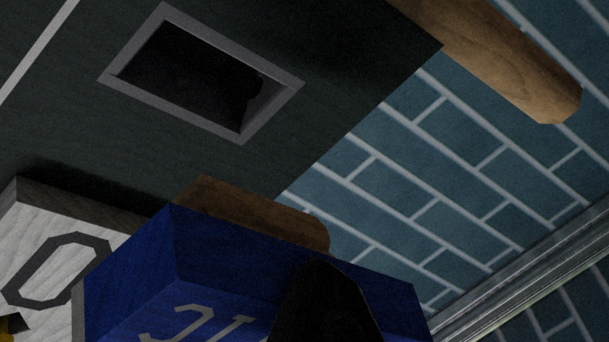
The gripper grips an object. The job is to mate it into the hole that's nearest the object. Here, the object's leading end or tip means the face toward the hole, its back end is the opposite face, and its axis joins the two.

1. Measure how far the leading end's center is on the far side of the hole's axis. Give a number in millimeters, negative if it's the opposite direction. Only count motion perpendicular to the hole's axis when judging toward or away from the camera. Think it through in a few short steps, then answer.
Leading end at [242, 212], hole at [206, 81]
Gap along the axis ≈ 35.6 mm
Pushed straight in, it lands at [211, 114]
Its miss has a component of 33.2 px away from the camera
Scale that way ≈ 2.7 px/mm
Offset = 33.2 / 2.7 = 12.3 mm
Final answer: 12.3
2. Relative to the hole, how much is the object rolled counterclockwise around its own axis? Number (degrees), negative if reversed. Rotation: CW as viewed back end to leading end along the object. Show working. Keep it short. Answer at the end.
Across its leading end, its midline runs from [221, 229] to [264, 194]
Matched to the hole, that would run from [220, 229] to [264, 195]
So it's rolled about 1° counterclockwise
Final answer: 1
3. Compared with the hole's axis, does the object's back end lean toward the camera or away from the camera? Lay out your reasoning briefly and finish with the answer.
If it were straight, the object would be seen about 53° from end-on
It's seen about 56° from end-on
Its back end leans 56 - 53 = 3° away from the camera, so its leading end points toward the camera
Final answer: Away
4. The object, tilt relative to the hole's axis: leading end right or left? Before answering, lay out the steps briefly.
Leading end at [242, 212]
30 mm back along its center line: [265, 326]
If it were straight, that would be at [275, 319]
The difference has a component of 11.7 px left
At about 4.66 px/mm, that's 11.7 / 4.66 = 2.5 mm
Its back end leans asin(2.5 / 30) = 5° that way, so its leading end points right
Final answer: Right
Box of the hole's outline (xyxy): [117, 19, 287, 133]
